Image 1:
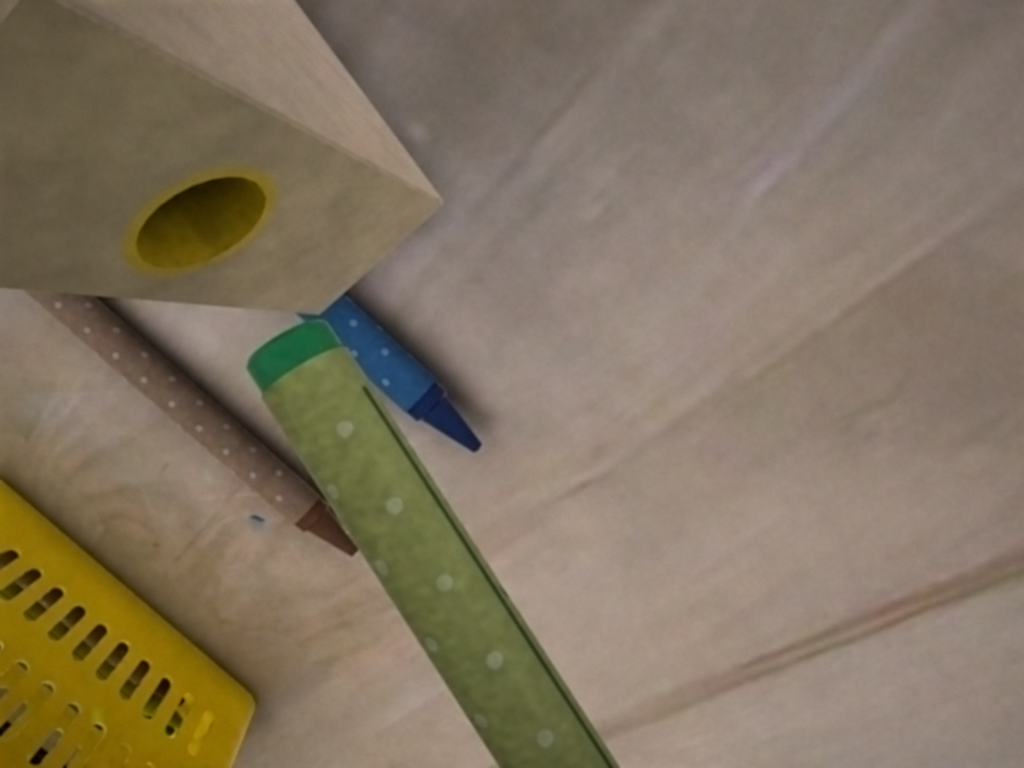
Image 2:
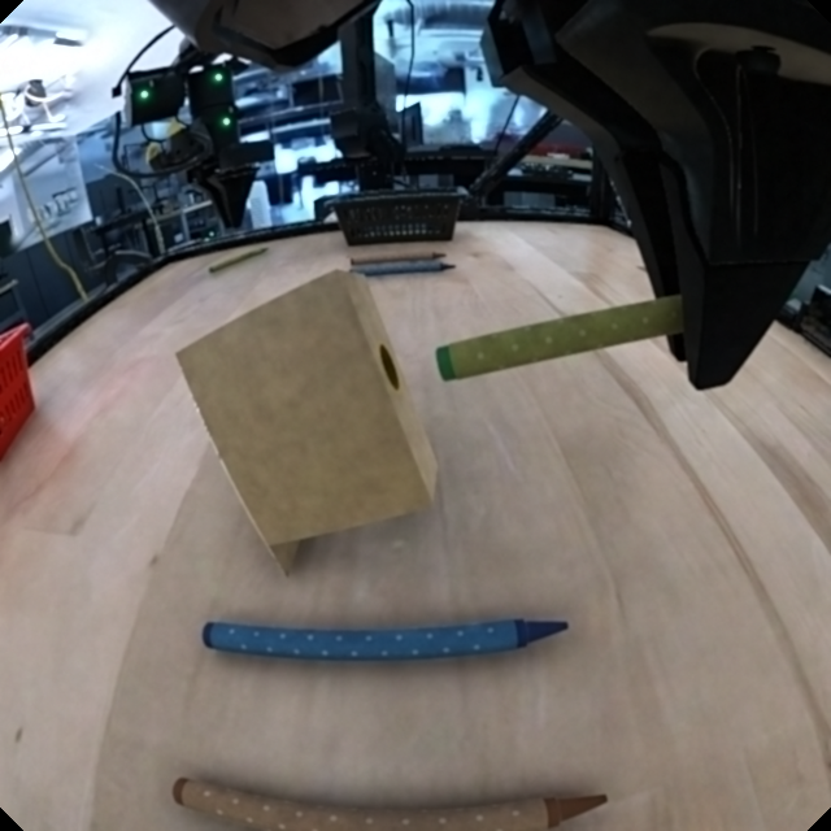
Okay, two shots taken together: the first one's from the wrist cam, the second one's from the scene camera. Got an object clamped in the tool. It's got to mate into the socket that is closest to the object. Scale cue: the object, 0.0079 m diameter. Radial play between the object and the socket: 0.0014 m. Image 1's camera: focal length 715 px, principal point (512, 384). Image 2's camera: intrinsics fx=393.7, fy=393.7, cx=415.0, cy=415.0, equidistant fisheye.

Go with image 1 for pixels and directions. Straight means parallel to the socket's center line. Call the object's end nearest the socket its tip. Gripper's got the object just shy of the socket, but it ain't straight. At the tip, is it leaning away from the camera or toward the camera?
Toward
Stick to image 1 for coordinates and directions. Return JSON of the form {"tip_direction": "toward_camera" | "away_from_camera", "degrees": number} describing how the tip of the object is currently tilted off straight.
{"tip_direction": "toward_camera", "degrees": 6}
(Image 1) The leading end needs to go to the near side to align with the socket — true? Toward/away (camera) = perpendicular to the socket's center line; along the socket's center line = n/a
Yes
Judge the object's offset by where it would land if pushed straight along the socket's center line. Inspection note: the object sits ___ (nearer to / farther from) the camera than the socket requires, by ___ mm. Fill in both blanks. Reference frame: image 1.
Farther from, 3.4 mm
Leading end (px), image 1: (285, 342)
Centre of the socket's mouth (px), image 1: (204, 224)
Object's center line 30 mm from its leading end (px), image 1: (484, 650)
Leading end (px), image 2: (440, 365)
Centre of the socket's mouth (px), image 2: (389, 367)
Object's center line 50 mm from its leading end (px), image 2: (663, 316)
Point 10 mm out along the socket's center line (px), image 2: (432, 351)
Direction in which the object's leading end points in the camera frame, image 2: [-0.95, 0.21, 0.24]
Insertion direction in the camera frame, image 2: [-0.93, 0.31, 0.20]
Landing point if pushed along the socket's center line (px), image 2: (393, 381)
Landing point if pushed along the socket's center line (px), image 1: (216, 242)
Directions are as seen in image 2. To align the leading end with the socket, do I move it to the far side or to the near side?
Far side
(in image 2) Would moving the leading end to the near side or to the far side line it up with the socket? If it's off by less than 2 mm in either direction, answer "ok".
ok
